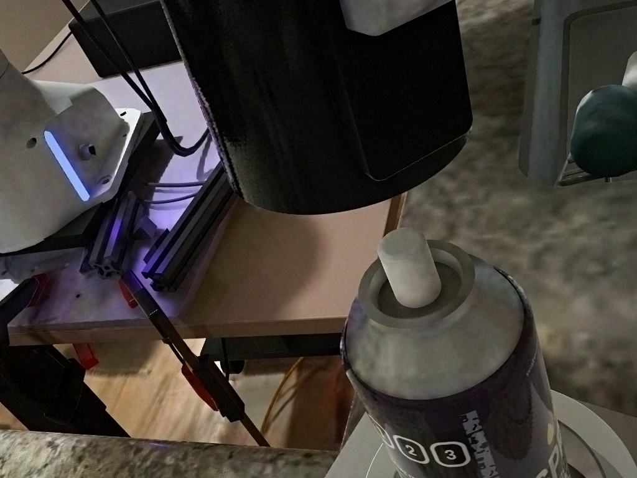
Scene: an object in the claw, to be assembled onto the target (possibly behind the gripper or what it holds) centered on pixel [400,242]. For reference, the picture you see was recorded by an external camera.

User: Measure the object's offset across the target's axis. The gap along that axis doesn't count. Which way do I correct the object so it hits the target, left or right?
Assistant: right
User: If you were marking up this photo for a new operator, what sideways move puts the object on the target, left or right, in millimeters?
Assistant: Right, 3.0 mm
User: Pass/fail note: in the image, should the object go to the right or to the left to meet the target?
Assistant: To the right
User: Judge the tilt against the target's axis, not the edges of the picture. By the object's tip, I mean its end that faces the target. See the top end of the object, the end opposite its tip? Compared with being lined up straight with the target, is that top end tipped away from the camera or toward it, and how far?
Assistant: Away from the camera, 2 degrees.
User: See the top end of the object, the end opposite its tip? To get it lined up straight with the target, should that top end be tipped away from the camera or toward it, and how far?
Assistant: Toward the camera, 2 degrees.
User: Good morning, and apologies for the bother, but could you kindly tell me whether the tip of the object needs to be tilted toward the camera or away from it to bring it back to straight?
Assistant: Away
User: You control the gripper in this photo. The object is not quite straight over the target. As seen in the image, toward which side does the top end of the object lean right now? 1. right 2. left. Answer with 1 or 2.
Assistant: 1
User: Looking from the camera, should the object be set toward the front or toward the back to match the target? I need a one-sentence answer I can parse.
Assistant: It should be set toward the back.
